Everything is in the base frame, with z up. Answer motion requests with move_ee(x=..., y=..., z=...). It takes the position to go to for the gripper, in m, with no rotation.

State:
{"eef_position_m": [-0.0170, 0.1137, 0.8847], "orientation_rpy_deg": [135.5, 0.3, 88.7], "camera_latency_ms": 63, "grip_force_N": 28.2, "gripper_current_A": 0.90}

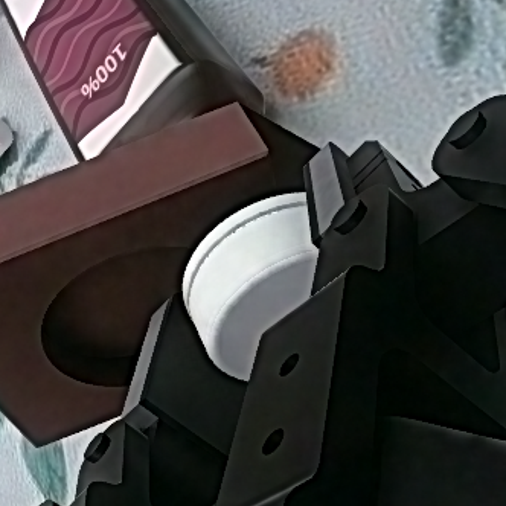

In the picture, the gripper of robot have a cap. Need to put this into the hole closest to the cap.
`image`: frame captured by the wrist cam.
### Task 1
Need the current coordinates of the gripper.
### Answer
[-0.0170, 0.1137, 0.8847]
